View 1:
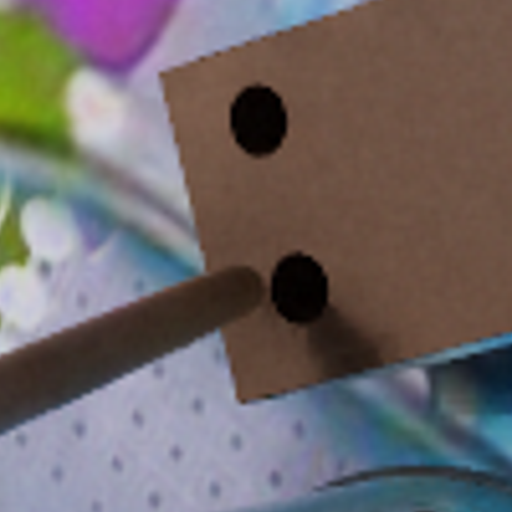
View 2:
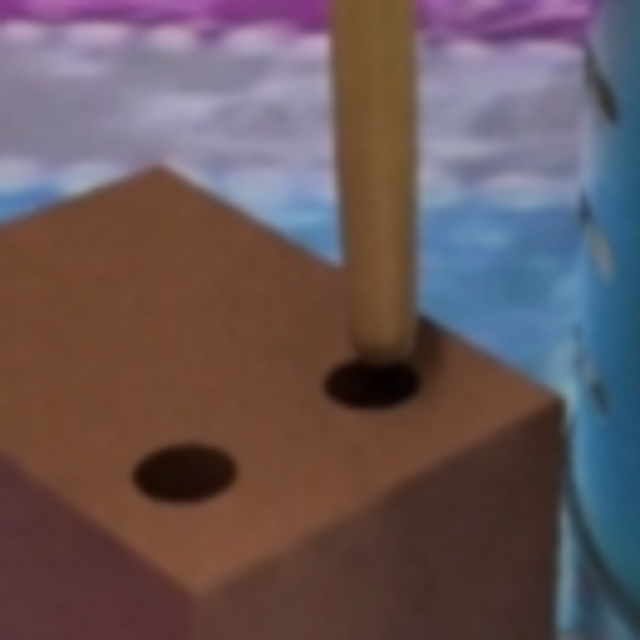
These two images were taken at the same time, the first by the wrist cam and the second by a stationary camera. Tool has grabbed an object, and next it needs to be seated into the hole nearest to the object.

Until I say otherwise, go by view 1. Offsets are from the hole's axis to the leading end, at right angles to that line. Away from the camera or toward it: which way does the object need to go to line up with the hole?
toward
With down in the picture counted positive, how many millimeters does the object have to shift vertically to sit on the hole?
1.1 mm
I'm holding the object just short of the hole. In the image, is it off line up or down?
up
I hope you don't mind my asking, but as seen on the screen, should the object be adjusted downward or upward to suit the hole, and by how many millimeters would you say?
Downward, 1.1 mm
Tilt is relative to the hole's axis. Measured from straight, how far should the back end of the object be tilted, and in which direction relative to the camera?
11.4°, away from the camera
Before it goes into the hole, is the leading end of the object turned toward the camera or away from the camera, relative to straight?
away
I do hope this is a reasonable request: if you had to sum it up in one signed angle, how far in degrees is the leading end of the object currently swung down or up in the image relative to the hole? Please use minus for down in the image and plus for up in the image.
+6.6°
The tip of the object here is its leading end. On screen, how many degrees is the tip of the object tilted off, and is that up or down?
6.6°, up
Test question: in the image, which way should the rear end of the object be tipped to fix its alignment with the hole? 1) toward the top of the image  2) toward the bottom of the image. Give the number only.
1
